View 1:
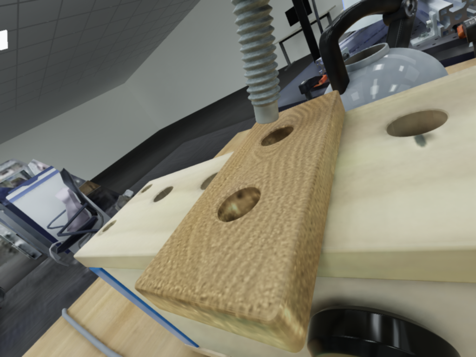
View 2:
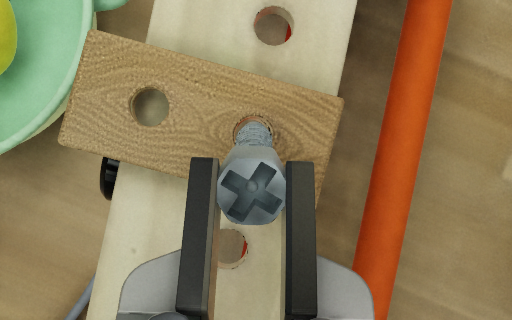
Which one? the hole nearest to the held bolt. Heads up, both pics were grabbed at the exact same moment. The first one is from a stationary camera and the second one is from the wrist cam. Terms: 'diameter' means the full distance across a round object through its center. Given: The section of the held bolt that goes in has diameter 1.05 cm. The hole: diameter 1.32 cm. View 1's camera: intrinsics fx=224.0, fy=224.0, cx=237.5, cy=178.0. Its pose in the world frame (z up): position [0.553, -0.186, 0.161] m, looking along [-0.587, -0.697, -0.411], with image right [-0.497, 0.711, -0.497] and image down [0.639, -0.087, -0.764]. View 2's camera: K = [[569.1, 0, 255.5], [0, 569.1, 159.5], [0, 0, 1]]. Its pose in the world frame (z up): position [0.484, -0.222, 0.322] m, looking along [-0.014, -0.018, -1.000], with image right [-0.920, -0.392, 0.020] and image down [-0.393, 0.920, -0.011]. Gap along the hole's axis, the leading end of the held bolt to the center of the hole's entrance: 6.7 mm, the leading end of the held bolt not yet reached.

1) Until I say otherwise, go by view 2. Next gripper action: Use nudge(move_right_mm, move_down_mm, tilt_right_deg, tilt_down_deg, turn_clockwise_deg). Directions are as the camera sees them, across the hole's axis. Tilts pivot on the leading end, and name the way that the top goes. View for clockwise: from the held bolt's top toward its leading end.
nudge(-0.1, 0.4, 2, -19, 0)
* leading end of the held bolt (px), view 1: (267, 120)
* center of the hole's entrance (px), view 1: (276, 135)
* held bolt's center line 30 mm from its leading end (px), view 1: (254, 21)
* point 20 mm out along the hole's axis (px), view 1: (251, 85)
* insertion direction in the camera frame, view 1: [0.50, 0.76, 0.41]
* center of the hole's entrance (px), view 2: (253, 135)
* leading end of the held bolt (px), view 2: (254, 133)
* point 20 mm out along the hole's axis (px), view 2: (254, 132)
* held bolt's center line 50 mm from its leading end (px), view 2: (251, 189)
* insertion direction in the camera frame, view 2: [-0.02, 0.01, 1.00]
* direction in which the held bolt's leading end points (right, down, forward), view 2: [0.01, -0.31, 0.95]
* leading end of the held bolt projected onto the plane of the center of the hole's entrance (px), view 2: (253, 134)
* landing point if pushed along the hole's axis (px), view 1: (275, 135)
